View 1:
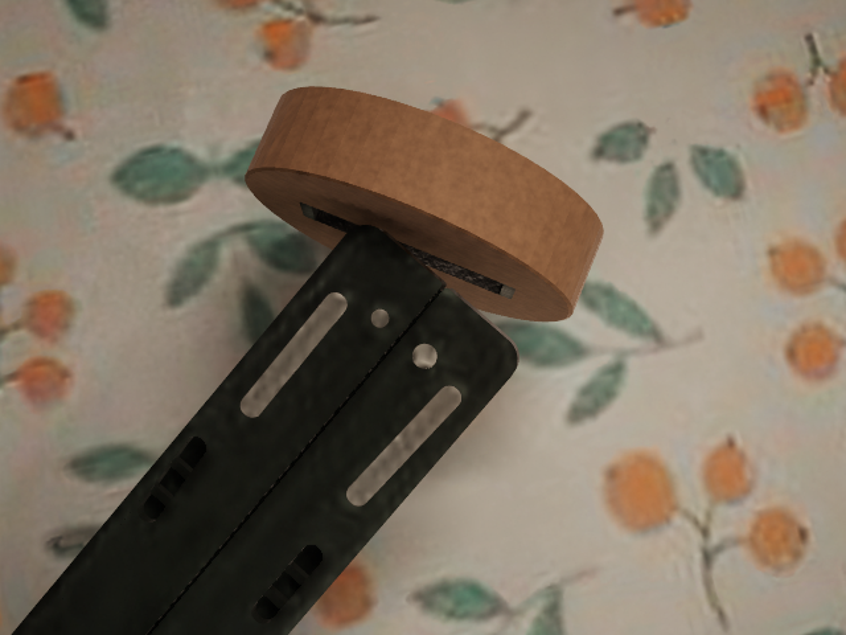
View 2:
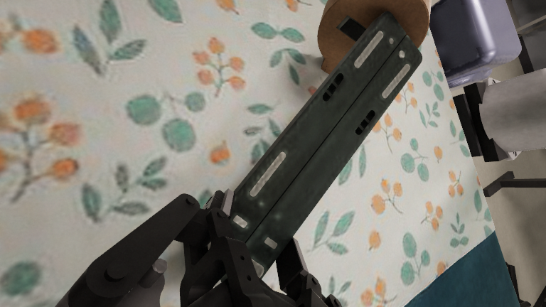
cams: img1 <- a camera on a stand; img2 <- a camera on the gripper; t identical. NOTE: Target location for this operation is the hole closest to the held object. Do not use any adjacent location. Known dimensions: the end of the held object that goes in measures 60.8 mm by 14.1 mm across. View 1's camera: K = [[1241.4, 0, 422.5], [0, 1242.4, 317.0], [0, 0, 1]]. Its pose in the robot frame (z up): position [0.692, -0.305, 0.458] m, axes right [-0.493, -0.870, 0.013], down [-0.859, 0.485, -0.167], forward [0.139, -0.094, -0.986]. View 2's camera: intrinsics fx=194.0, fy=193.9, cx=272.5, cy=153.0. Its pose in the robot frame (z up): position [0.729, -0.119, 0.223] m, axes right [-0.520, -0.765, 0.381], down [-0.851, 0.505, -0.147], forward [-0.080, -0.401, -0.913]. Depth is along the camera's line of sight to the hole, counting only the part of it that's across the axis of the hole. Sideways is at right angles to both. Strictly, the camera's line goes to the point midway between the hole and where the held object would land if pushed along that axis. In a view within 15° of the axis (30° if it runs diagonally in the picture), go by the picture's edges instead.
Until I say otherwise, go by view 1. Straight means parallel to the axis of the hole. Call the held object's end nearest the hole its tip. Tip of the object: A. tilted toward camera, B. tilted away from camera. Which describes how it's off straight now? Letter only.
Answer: A
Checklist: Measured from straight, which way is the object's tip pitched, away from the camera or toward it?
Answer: The tip is pitched 15.0° toward the camera.
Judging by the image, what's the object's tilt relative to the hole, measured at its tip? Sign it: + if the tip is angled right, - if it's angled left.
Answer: 17.5°
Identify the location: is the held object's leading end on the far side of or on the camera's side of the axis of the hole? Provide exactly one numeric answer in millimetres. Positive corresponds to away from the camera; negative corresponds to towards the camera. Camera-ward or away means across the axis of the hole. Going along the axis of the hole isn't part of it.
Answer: -29
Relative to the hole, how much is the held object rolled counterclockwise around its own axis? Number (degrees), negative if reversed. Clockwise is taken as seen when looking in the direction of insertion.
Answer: 0.8
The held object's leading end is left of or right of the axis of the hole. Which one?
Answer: Right
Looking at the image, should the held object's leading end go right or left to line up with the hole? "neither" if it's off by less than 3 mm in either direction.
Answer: Left
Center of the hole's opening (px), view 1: [406, 251]
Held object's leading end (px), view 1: [447, 285]
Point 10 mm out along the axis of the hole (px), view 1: [394, 280]
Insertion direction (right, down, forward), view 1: [0.38, -0.91, 0.16]
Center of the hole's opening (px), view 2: [366, 39]
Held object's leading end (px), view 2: [400, 37]
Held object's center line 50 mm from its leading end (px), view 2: [372, 74]
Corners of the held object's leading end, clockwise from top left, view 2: [377, 19], [389, 10], [423, 55], [409, 61]
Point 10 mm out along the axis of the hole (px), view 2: [365, 46]
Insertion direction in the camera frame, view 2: [0.28, -0.92, 0.27]
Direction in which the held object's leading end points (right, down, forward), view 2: [0.62, -0.77, 0.14]
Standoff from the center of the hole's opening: 11 mm
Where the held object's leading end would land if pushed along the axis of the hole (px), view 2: [401, 29]
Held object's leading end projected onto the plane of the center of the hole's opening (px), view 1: [461, 251]
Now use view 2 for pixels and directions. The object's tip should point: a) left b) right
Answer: a
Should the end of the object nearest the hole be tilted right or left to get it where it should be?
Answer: left
